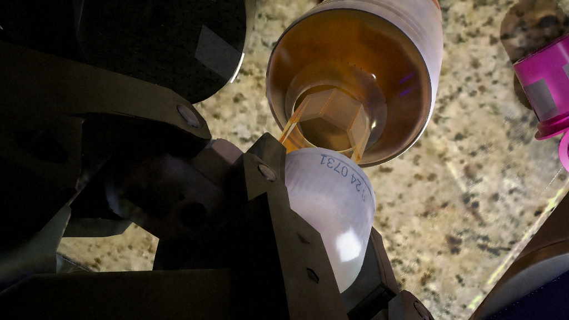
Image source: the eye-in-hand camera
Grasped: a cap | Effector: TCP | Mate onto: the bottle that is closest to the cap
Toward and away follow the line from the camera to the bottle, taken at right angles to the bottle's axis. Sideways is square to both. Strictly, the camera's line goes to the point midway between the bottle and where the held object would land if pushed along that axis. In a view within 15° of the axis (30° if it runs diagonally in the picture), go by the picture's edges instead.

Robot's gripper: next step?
Move the cap 6.2 mm left and 1.8 mm towards the camera. Then push it straight on.
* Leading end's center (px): (318,199)
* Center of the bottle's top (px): (317,153)
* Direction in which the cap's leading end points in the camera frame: [0.27, -0.43, 0.86]
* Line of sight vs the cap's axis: 32°
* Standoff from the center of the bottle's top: 20.4 mm
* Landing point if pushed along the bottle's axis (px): (333,167)
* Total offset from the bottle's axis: 6.4 mm
